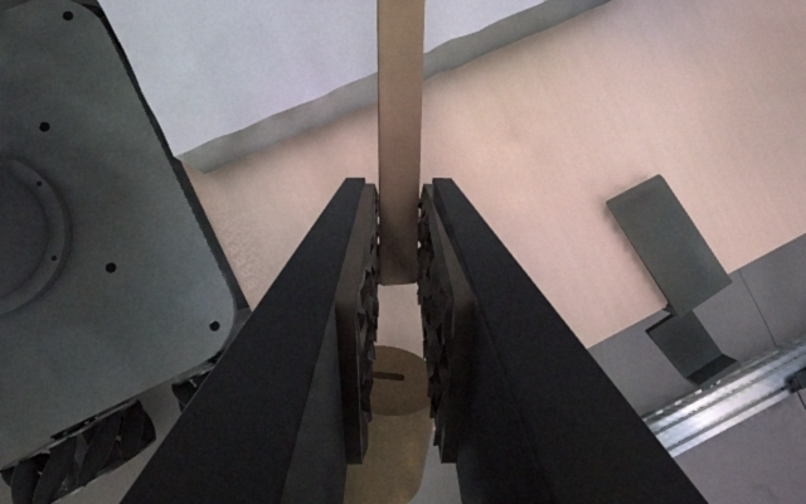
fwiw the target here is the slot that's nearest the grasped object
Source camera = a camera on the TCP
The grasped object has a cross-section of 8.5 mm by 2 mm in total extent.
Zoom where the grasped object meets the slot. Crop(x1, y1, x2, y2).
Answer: crop(310, 130, 640, 460)
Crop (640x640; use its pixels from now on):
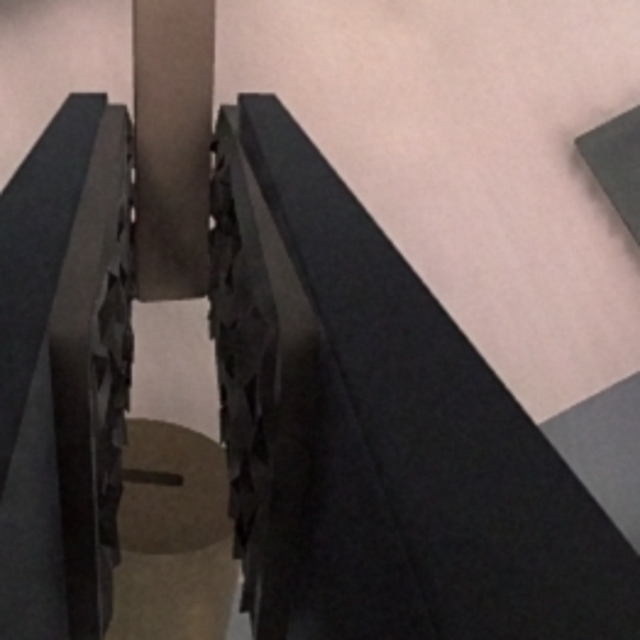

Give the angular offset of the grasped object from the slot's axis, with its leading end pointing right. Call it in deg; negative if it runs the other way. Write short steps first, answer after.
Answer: Leading end at [171, 300]
30 mm back along its center line: [174, 32]
If it were straight, that would be at [210, 34]
The difference has a component of 36.0 px left
At about 9.77 px/mm, that's 36.0 / 9.77 = 3.7 mm
Its back end leans asin(3.7 / 30) = 7° that way, so its leading end points right
Final answer: 7

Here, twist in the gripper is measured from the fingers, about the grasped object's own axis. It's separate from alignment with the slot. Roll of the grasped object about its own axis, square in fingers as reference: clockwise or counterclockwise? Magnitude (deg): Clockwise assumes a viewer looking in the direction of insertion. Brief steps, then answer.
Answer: Across its leading end, its midline runs from [135, 302] to [207, 297]
Square in the fingers, that would run from [135, 299] to [208, 300]
So it's rolled about 8° counterclockwise
Final answer: 8° counterclockwise
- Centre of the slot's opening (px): [148, 477]
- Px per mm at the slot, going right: 8.0
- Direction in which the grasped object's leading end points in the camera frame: [-0.01, 0.94, 0.35]
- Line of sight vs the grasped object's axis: 65°
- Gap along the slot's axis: 24.2 mm
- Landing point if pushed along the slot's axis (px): [146, 474]
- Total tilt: 7°
